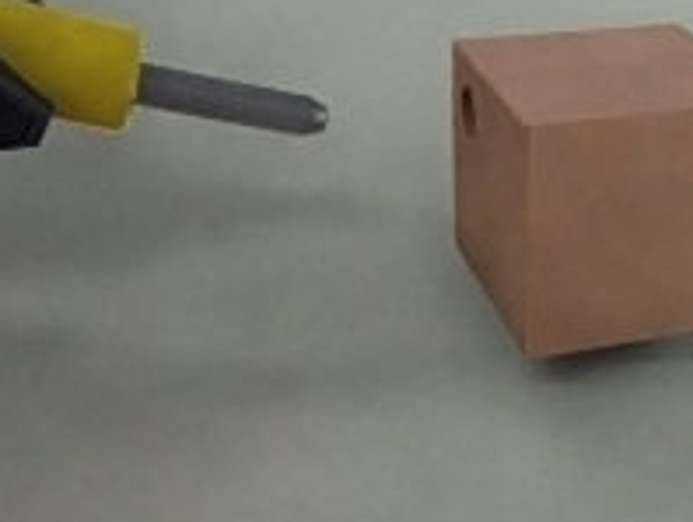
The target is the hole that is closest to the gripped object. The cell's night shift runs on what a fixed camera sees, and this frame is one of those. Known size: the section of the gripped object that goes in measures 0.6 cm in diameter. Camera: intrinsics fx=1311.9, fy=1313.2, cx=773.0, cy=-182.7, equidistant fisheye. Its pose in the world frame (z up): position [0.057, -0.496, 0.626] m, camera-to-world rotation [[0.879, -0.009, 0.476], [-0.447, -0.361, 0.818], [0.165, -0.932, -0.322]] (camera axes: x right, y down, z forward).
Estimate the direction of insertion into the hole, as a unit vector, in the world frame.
[1.00, 0.00, 0.00]

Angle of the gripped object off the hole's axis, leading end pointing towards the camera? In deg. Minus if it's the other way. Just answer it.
-5

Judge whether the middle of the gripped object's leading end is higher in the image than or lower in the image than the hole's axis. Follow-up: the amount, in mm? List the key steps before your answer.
Leading end at (325, 119), hole at (468, 111)
Gap along the axis ≈ 21.2 mm
Pushed straight in, it lands at (467, 108)
Its miss has a component of 3.1 px toward the top of the picture
Scale that way ≈ 6.81 px/mm
Offset = 3.1 / 6.81 = 0.5 mm
Answer: 0.5 mm higher

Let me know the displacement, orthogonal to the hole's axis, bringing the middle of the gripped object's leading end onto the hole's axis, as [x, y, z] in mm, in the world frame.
[0.0, -0.5, -0.2]

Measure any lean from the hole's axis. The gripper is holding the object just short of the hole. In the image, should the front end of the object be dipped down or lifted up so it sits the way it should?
up

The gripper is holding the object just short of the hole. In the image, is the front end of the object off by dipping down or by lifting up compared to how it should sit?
down

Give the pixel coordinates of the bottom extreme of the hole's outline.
(471, 138)

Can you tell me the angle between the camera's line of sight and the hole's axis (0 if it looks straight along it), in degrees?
76

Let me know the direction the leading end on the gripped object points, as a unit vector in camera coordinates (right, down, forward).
[0.84, 0.24, 0.49]
